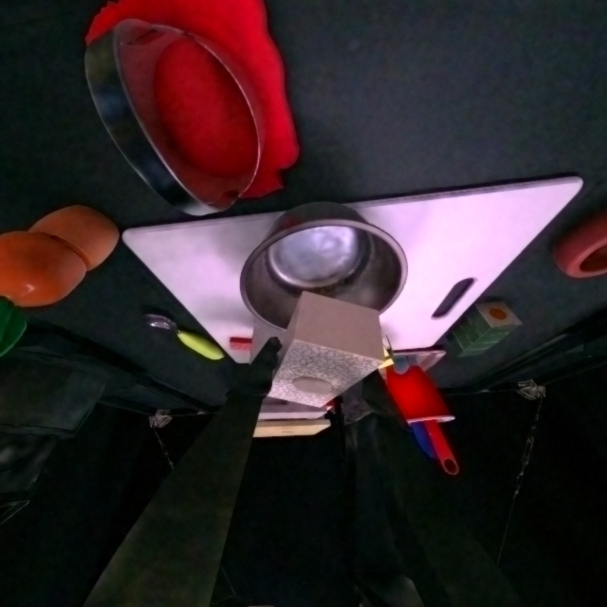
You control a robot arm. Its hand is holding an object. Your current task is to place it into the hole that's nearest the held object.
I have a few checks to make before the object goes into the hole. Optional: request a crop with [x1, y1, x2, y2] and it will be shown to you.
[210, 260, 430, 480]
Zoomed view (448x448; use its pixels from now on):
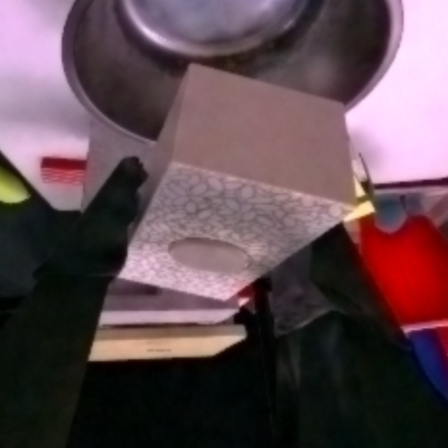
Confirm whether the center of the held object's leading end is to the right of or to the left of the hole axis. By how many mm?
Right, 6.4 mm
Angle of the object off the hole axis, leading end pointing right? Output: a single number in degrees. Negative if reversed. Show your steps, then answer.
Leading end at [176, 250]
50 mm back along its center line: [223, 178]
If it were straight, that would be at [223, 177]
The difference has a component of 0.6 px right
At about 4.49 px/mm, that's 0.6 / 4.49 = 0.1 mm
Its tail end leans asin(0.1 / 50) = 0° that way
Answer: 0
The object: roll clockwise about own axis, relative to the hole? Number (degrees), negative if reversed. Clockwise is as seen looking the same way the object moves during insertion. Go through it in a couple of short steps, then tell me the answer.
Across its leading end, its midline runs from [122, 237] to [228, 261]
Matched to the hole, that would run from [120, 249] to [228, 250]
So it's rolled about 11° clockwise
Answer: 11
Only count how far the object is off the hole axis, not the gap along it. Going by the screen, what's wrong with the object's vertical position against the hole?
It's low
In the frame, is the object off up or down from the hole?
down
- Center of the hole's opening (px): [128, 269]
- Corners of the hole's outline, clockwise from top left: [95, 245], [162, 246], [162, 294], [90, 295]
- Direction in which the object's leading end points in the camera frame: [-0.23, 0.61, 0.75]
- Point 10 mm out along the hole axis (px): [130, 263]
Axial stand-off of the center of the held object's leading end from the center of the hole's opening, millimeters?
Can't tell exactly from this far: about 85 to 109 mm. A closer look would settle it.
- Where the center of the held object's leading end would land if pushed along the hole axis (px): [138, 308]
